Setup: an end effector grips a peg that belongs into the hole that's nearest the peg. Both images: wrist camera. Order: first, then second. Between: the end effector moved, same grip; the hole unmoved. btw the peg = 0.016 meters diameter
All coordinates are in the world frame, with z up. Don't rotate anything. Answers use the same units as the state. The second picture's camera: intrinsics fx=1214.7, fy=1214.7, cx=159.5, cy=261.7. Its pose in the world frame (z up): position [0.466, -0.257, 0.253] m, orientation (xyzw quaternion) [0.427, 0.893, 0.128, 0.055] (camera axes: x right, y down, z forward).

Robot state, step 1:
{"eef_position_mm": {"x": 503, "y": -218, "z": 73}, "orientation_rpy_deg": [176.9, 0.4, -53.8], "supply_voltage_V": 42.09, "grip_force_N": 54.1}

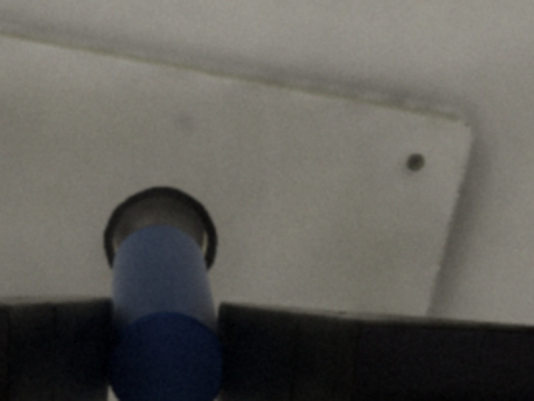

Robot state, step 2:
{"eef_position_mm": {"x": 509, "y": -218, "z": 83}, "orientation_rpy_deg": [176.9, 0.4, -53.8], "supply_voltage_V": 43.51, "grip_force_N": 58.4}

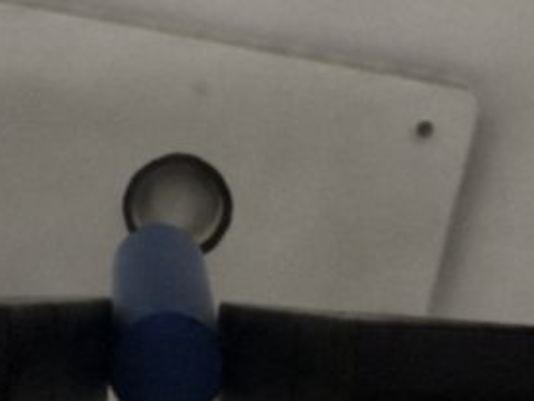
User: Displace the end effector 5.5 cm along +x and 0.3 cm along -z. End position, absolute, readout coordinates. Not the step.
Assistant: {"x": 564, "y": -218, "z": 80}
